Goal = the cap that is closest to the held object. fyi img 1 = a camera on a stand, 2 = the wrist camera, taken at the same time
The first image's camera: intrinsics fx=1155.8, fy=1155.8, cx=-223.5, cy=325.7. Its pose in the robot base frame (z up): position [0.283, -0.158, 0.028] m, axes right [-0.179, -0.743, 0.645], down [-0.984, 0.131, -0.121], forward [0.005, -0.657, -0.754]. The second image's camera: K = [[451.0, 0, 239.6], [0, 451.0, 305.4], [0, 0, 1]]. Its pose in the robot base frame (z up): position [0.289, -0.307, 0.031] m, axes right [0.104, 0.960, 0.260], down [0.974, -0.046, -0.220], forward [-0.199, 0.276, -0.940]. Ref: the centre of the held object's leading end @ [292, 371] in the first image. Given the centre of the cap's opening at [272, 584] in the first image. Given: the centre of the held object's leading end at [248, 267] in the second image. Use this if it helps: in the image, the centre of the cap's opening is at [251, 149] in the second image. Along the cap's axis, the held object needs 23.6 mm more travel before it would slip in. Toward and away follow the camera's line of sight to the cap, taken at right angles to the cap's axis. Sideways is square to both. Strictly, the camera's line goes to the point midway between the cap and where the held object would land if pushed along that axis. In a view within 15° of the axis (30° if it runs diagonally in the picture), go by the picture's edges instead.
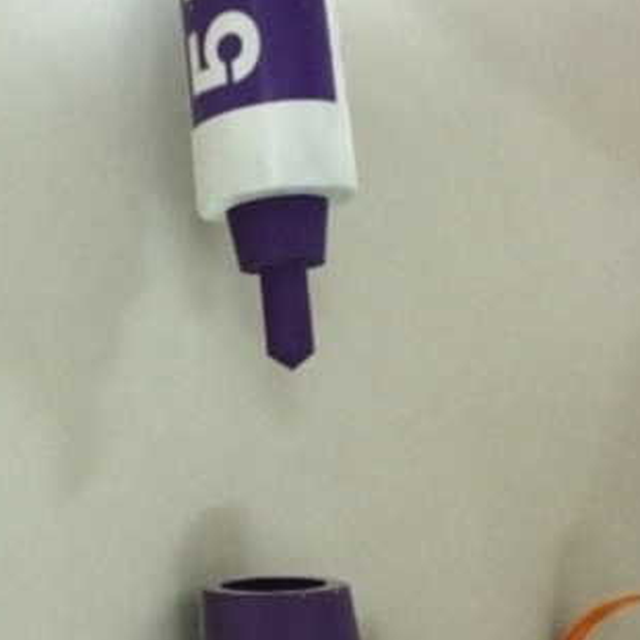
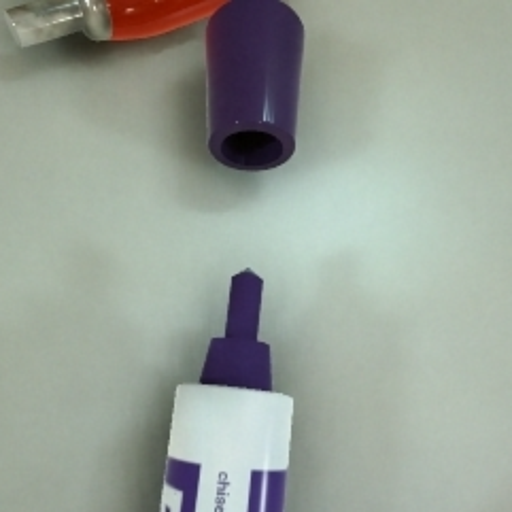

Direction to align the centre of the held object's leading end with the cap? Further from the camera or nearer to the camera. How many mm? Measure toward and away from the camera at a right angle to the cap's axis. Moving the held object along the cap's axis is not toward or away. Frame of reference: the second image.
further, 4.9 mm
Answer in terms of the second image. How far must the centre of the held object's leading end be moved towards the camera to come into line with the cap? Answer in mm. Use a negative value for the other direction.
-4.9
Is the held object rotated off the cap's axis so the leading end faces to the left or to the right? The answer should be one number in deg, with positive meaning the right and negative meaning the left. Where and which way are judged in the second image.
4.4
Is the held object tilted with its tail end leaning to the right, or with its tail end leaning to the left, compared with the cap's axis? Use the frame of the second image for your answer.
left
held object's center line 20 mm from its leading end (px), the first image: [275, 198]
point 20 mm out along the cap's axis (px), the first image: [251, 407]
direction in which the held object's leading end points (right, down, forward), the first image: [0.03, 0.99, -0.16]
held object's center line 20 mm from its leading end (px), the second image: [234, 397]
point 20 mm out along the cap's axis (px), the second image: [248, 255]
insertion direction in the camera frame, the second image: [0.03, -0.97, 0.23]
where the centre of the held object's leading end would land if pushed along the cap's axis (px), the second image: [252, 133]
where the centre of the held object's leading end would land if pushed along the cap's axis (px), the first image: [319, 584]
